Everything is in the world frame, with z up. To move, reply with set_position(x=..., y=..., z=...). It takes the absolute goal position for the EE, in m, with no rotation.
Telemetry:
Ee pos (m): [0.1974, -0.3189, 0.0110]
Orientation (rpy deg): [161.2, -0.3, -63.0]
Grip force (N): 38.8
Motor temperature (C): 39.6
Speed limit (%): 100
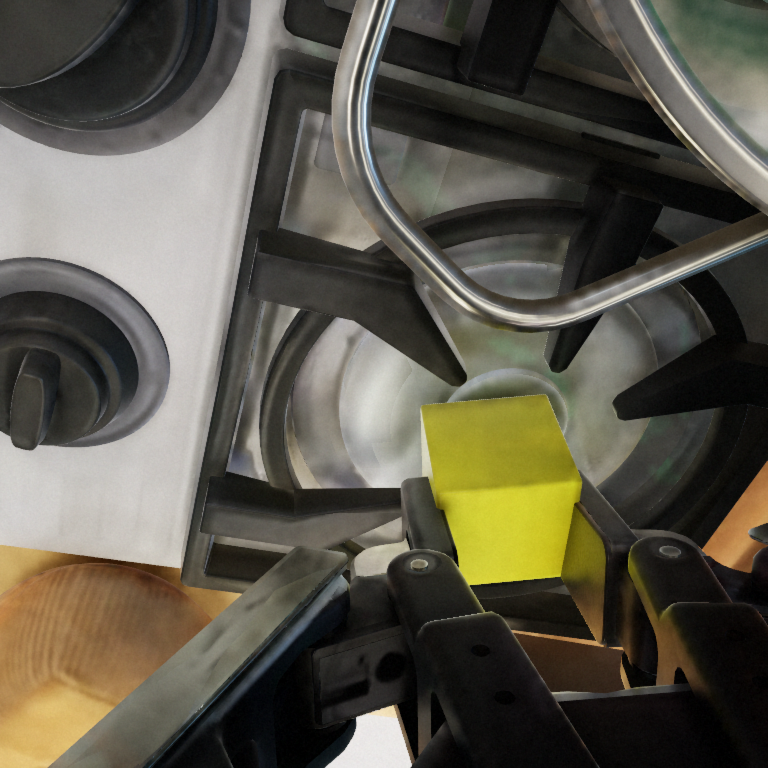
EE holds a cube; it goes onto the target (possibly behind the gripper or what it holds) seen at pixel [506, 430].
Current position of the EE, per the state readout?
[0.1974, -0.3189, 0.0110]
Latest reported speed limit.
100%
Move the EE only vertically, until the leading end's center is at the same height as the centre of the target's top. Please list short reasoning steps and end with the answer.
Now at [0.1974, -0.3189, 0.0110]
Move by [0.0000, 0.0000, -0.0009]
x: 0.1974 + 0.0000 = 0.1974
y: -0.3189 + 0.0000 = -0.3189
z: 0.0110 - 0.0009 = 0.0101
Answer: set_position(x=0.1974, y=-0.3189, z=0.0101)
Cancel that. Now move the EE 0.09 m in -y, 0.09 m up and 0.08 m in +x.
set_position(x=0.2774, y=-0.4089, z=0.1010)
